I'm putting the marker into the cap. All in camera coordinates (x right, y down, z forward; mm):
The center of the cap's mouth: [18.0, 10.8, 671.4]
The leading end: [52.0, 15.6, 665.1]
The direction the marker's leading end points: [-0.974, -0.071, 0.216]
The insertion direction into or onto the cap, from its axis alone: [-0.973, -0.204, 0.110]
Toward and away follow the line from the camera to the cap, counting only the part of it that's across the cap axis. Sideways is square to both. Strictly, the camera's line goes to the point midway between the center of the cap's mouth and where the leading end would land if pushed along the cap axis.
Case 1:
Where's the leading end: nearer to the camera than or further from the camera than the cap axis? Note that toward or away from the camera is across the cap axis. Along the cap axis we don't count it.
Nearer
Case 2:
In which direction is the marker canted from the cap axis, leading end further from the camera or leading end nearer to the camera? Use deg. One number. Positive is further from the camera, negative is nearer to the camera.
6
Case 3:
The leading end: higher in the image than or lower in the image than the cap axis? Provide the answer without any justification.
Higher
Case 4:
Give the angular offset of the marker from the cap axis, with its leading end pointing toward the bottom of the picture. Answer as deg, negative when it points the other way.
7
